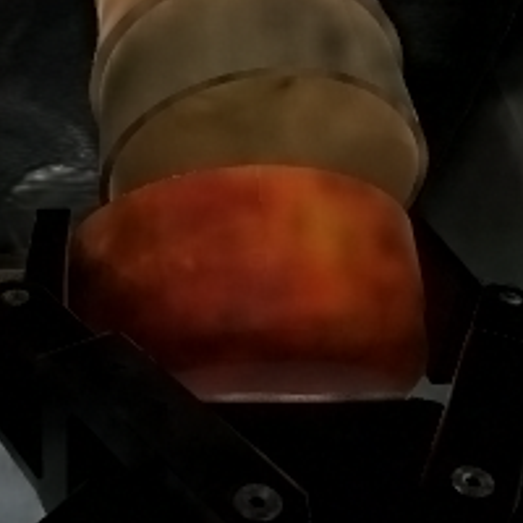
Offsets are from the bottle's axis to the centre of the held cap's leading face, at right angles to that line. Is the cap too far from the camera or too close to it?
Too far from the camera, by 13 mm.

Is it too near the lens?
No

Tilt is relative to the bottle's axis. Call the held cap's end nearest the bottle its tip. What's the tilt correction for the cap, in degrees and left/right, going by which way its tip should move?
2° left

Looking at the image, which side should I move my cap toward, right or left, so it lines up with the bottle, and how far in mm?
Right, 8 mm

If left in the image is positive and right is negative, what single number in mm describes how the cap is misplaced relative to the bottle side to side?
+8 mm

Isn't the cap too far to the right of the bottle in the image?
No

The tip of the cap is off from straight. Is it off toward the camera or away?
toward

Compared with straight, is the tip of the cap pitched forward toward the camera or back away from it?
The tip is pitched forward toward the camera.

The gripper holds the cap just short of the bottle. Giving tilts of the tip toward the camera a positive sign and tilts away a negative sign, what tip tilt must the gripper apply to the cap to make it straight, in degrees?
-7°
